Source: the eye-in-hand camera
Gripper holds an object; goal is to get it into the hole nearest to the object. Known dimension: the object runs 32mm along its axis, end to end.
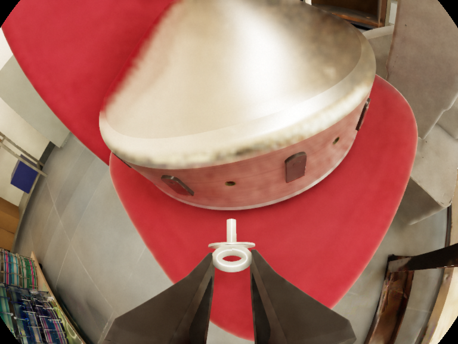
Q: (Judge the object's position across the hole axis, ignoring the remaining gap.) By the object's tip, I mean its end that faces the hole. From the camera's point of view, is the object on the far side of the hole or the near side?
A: The near side
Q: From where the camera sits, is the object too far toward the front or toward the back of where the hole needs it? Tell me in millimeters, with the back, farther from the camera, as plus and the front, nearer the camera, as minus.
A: -7.5 mm
